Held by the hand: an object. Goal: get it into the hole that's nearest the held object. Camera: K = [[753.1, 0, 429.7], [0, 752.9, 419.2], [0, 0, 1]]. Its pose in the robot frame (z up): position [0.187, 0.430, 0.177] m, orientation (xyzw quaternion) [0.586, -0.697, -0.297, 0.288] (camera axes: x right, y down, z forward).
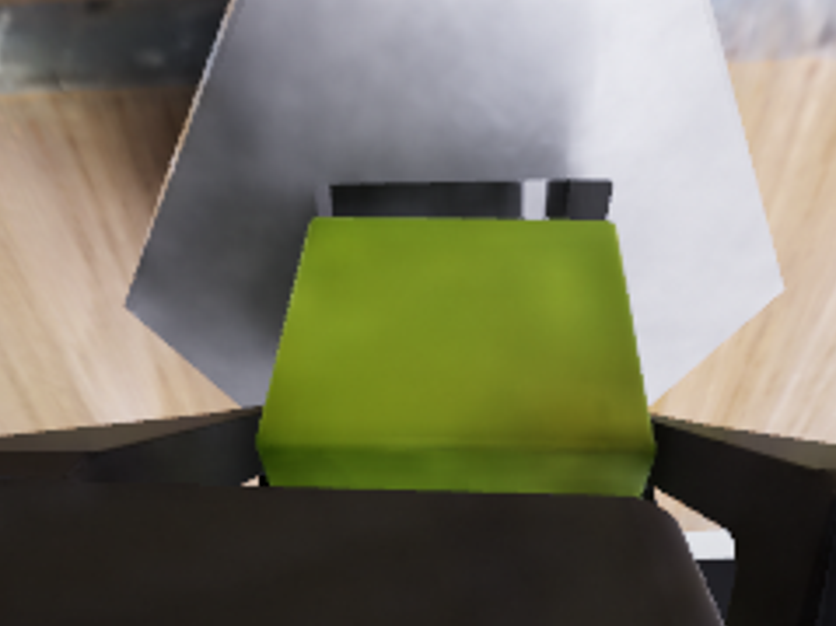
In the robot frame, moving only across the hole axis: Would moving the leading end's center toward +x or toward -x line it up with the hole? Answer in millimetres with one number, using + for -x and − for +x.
-0.2

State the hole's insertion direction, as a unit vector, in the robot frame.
[0.00, 0.00, -1.00]

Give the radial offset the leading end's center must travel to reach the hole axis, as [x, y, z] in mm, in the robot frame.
[0.2, -0.6, 0.0]

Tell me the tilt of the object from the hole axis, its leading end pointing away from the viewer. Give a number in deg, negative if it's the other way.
-1

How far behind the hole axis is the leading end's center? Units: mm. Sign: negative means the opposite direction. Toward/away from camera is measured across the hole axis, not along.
0.3

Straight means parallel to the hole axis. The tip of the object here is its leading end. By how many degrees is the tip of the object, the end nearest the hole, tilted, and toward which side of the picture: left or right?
6° to the right

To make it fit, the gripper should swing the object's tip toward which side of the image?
Left

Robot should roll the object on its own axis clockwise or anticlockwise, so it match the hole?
clockwise

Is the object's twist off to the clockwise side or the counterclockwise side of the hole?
counterclockwise

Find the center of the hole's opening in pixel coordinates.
[460, 299]

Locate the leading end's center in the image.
[460, 327]

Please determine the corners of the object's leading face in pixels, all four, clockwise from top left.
[309, 213], [617, 216], [577, 415], [343, 409]

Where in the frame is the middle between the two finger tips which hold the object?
[456, 437]

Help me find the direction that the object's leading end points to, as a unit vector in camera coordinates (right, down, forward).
[0.05, -0.77, 0.63]

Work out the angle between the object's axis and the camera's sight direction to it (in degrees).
44 degrees

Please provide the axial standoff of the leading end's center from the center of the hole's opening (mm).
8.7 mm

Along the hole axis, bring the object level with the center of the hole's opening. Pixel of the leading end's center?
[457, 300]

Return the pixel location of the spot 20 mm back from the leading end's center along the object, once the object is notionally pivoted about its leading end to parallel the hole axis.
[468, 395]

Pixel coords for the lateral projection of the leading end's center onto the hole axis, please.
[463, 325]
